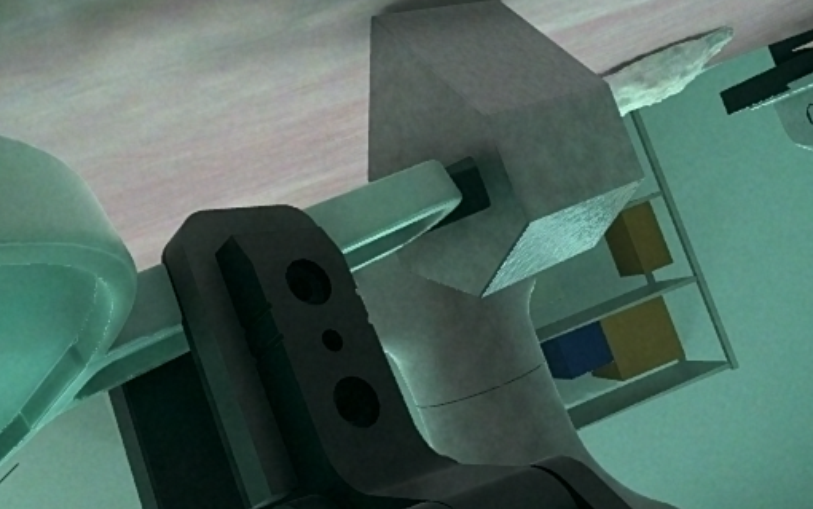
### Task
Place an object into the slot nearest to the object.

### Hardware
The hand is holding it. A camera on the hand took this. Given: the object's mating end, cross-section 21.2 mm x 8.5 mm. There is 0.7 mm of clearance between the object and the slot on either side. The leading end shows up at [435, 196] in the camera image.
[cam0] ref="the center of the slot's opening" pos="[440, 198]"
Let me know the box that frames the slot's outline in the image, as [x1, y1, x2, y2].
[393, 154, 492, 239]
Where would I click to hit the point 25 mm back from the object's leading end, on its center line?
[348, 234]
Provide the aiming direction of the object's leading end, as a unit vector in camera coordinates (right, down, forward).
[0.67, -0.31, 0.68]
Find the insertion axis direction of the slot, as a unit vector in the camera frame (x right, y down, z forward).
[0.74, -0.26, 0.62]
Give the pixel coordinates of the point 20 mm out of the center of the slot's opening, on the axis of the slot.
[364, 224]
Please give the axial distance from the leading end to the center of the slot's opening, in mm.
1
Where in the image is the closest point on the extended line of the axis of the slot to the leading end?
[437, 199]
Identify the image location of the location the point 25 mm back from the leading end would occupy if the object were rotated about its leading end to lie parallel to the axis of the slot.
[337, 228]
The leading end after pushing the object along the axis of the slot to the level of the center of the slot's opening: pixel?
[438, 195]
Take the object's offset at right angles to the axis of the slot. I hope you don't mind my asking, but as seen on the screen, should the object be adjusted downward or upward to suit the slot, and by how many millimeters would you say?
Downward, 1 mm
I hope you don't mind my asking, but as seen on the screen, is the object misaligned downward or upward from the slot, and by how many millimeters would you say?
Upward, 1 mm
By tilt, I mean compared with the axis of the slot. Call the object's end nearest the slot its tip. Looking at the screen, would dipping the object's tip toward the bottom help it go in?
Yes
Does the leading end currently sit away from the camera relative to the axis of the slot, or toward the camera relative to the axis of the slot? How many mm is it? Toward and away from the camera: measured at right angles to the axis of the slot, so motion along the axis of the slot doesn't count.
0 mm
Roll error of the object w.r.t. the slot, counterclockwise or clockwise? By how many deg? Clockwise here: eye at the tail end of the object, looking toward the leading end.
13° counterclockwise
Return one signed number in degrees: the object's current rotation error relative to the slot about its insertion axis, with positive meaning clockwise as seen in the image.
-13
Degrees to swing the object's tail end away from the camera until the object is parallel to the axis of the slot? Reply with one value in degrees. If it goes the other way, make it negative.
5
